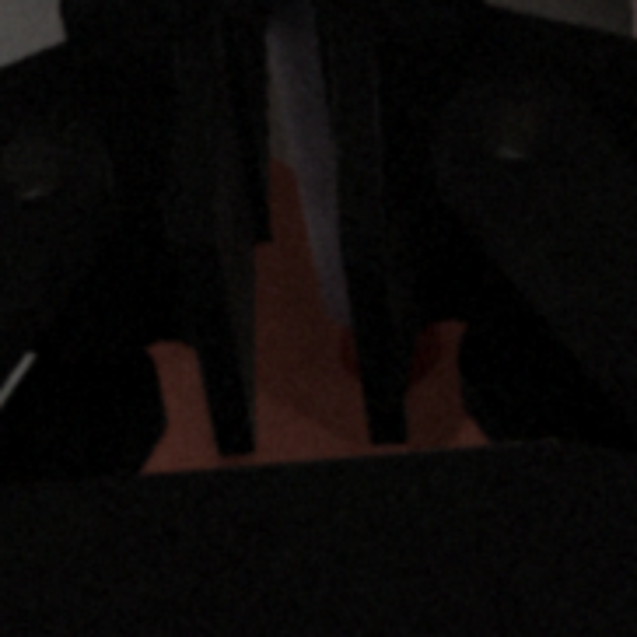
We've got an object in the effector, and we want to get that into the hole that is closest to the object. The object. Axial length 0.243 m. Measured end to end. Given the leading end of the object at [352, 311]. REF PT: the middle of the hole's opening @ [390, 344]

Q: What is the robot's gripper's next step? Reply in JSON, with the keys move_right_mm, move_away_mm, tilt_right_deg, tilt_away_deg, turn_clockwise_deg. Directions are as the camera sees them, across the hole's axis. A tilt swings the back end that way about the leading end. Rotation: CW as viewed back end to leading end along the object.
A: {"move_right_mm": 2.1, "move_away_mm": -1.9, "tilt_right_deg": 1, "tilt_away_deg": -4, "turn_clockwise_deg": 0}
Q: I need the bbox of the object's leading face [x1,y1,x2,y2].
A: [325, 287, 380, 335]
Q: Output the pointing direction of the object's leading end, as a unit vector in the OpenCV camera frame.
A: [0.09, 0.64, 0.76]
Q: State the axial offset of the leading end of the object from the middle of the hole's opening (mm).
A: 1.5
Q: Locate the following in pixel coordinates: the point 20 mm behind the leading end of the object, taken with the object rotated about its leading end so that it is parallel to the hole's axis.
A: [327, 147]
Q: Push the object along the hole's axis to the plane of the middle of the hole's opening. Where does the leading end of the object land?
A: [354, 322]
